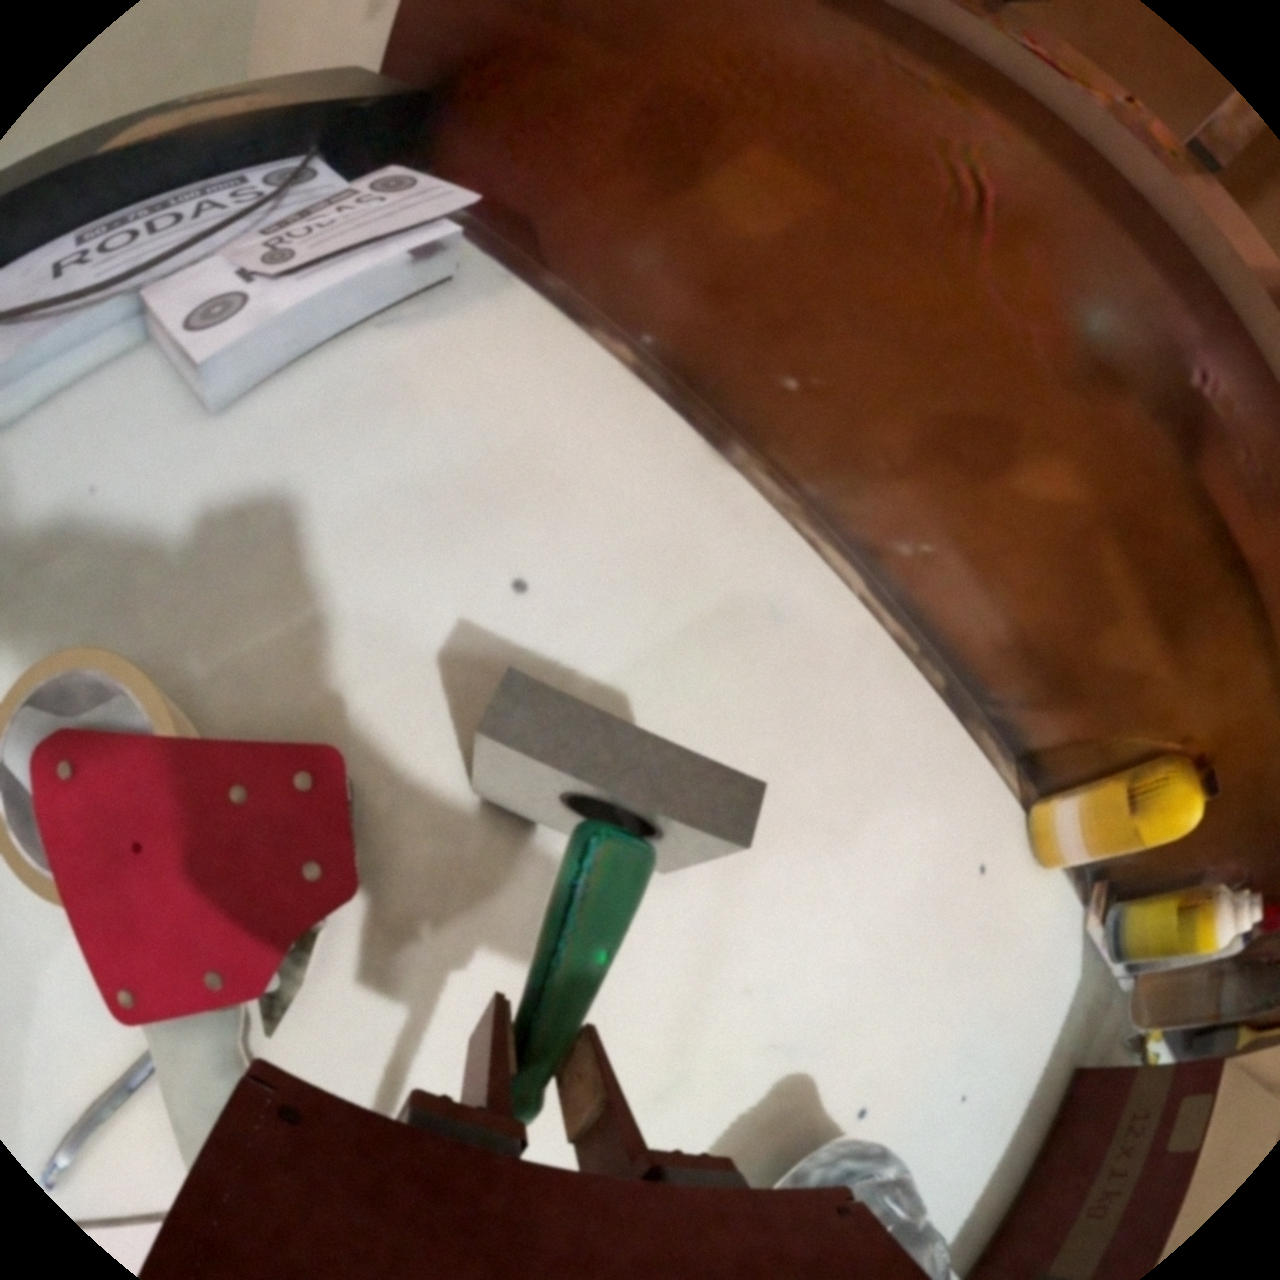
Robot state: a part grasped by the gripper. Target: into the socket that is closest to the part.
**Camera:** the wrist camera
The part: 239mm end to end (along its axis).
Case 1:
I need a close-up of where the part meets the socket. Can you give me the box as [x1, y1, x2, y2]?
[370, 650, 800, 1080]
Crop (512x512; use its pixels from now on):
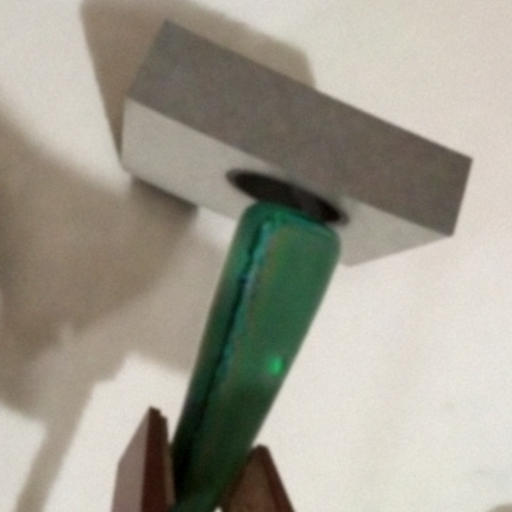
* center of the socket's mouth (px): (287, 199)
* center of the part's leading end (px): (296, 219)
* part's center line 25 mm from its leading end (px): (267, 298)
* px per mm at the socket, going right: 3.3
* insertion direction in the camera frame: [0.32, -0.77, 0.55]
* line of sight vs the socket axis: 75°
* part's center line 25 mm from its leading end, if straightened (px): (266, 298)
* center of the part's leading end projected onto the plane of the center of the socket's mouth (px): (304, 198)
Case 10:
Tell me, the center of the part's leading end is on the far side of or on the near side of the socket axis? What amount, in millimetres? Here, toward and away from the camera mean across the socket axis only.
near side, 8.0 mm
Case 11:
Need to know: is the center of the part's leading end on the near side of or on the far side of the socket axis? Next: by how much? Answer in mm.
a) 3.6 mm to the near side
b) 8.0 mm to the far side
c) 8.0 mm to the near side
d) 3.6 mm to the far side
c
